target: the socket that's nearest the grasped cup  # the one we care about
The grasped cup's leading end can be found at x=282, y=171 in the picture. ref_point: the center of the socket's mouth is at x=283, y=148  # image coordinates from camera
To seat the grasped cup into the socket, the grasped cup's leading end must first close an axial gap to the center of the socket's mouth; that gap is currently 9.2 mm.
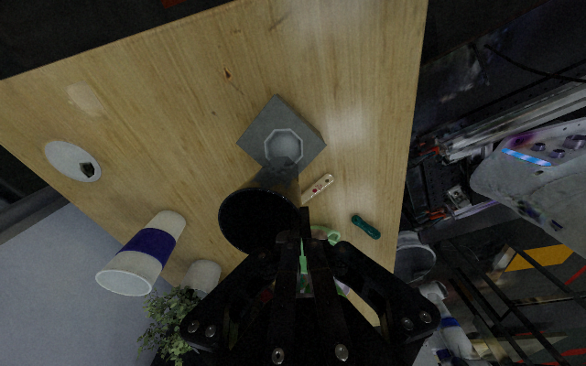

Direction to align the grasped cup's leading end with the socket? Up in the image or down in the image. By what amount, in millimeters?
34.0 mm up
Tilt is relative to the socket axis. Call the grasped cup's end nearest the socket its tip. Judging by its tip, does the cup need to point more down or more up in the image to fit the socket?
down
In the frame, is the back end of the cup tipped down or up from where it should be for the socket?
down
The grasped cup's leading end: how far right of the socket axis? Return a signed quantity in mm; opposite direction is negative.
-1.7
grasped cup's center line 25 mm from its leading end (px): x=279, y=178
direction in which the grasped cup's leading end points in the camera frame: [0.11, -0.43, 0.90]
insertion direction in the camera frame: [0.04, -0.29, 0.96]
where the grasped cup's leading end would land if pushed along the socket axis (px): x=283, y=170
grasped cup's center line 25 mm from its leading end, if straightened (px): x=280, y=176
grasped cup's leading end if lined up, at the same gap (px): x=283, y=149
